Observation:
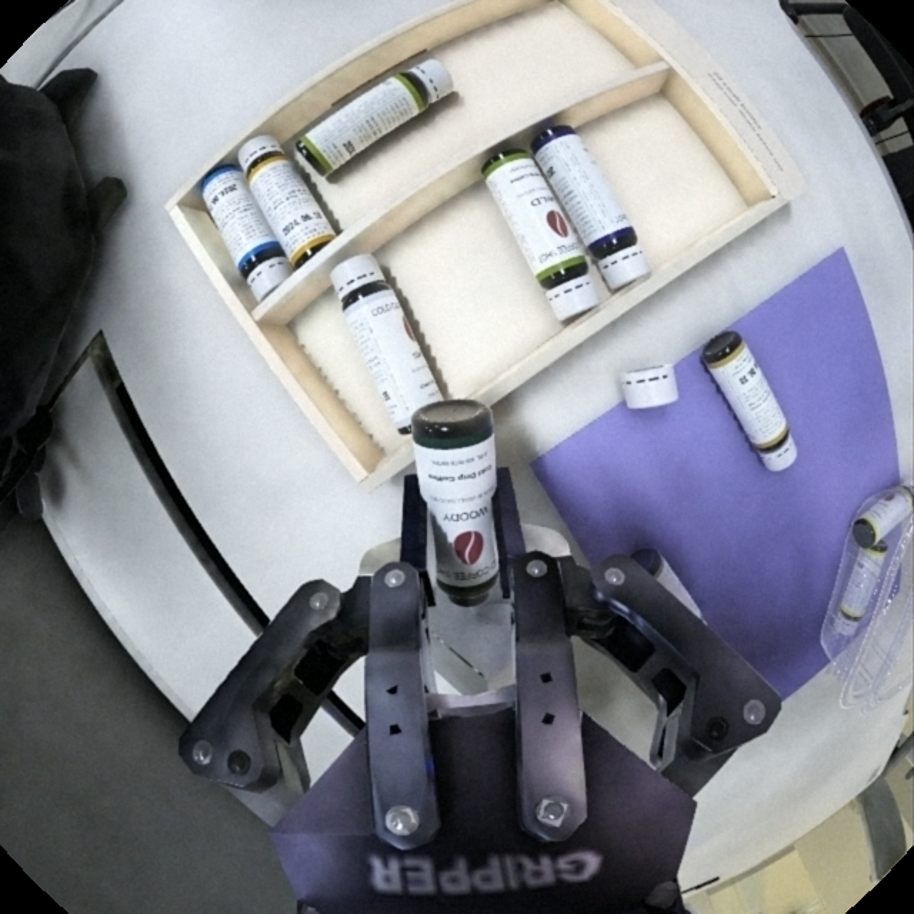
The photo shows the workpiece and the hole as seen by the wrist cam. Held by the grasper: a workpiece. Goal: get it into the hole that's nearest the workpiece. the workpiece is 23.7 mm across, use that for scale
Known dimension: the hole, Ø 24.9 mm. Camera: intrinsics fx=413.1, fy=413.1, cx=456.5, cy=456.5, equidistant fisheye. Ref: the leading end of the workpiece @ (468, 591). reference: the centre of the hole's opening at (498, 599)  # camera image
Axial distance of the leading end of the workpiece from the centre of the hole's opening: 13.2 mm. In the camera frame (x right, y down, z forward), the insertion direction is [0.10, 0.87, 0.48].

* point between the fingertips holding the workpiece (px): (459, 490)
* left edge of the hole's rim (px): (467, 602)
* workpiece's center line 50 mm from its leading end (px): (456, 472)
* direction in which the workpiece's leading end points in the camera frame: [0.09, 0.90, 0.43]
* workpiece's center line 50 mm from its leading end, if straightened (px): (454, 477)
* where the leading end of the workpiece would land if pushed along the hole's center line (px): (471, 613)

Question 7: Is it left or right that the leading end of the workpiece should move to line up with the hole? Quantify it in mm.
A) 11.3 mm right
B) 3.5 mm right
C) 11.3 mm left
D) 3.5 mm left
A

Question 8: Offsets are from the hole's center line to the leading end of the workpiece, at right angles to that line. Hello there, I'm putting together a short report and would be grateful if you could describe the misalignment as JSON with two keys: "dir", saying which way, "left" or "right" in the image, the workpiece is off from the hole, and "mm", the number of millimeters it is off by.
{"dir": "left", "mm": 11.3}

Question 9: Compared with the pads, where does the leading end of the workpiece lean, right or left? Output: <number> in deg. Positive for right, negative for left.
-1

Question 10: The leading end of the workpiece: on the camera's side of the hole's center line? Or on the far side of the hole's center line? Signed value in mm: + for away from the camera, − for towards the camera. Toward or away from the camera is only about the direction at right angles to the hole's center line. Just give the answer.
-6.3

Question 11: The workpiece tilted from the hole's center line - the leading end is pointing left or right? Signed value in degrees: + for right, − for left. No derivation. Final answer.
-1

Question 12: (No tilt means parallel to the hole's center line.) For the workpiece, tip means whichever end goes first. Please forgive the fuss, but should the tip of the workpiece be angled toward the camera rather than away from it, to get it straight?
No

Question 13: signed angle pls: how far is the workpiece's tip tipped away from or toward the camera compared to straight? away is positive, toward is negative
-3°
